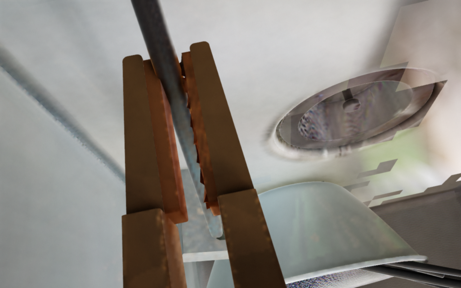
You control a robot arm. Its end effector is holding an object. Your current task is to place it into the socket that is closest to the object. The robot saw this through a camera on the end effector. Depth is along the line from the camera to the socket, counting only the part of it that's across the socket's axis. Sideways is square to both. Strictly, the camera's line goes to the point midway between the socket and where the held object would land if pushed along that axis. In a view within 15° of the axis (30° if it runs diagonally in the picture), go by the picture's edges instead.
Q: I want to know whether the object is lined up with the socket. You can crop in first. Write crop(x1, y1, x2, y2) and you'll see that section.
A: crop(170, 188, 270, 288)
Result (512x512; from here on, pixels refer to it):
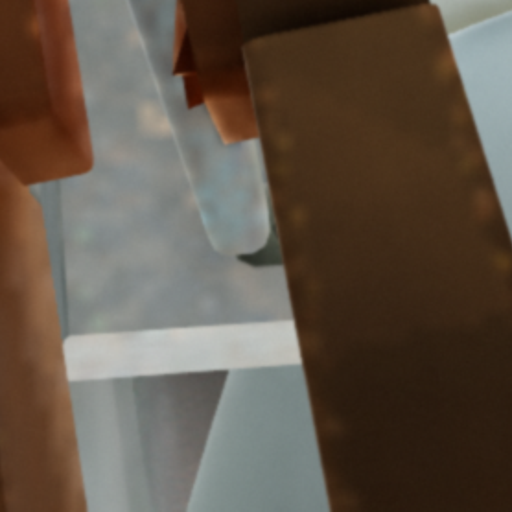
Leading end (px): (238, 222)
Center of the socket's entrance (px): (266, 224)
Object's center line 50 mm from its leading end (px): (209, 127)
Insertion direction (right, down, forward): [-0.17, 0.45, 0.88]
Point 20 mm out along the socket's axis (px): (291, 180)
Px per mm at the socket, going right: 7.7
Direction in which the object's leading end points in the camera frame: [0.03, 0.37, 0.93]
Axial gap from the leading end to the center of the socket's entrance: 22.2 mm
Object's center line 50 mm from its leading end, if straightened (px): (309, 87)
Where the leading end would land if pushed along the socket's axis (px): (214, 268)
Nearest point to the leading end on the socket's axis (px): (294, 174)

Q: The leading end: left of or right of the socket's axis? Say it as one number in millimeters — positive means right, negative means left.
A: -3.2

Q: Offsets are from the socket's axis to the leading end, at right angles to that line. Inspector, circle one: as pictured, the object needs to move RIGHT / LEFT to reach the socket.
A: Right

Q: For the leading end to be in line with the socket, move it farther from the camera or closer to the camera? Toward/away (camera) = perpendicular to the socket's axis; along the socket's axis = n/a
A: Farther

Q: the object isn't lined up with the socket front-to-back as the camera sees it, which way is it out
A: forward, toward the camera

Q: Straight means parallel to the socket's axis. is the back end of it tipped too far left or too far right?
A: left

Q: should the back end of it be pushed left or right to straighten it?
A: right

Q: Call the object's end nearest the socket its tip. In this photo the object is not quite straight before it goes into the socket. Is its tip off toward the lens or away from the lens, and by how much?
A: Away from the lens, 10°

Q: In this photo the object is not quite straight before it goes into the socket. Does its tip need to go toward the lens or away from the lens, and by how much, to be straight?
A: Toward the lens, 10°
